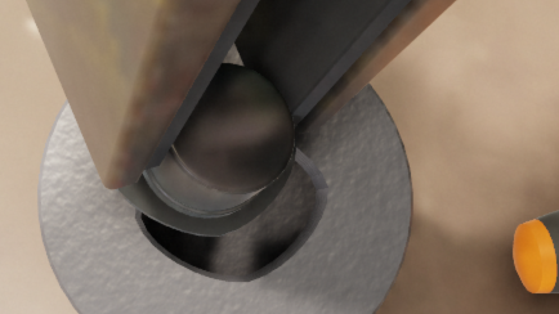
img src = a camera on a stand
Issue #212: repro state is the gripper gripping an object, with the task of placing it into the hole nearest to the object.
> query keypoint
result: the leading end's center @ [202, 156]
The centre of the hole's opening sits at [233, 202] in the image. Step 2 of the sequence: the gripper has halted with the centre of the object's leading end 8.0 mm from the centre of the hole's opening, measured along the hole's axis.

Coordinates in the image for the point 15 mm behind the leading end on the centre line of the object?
[234, 124]
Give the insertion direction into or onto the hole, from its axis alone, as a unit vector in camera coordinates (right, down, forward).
[-0.22, -0.06, 0.97]
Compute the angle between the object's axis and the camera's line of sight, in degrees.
20
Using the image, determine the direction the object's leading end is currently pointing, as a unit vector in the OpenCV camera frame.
[-0.43, 0.12, 0.89]
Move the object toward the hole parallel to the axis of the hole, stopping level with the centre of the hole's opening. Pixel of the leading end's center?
[202, 159]
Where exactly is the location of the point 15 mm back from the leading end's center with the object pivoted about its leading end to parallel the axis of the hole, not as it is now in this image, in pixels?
[203, 147]
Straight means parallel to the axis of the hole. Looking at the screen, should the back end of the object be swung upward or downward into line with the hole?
downward
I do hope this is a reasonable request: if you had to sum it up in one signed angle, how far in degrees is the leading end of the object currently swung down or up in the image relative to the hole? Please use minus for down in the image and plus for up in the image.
-10°
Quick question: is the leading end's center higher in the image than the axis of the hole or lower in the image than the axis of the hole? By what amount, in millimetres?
6 mm higher
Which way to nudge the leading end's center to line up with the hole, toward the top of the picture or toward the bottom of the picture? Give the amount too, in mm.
6 mm down
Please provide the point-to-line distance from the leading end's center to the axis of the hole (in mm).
7
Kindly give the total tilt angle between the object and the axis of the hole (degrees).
17
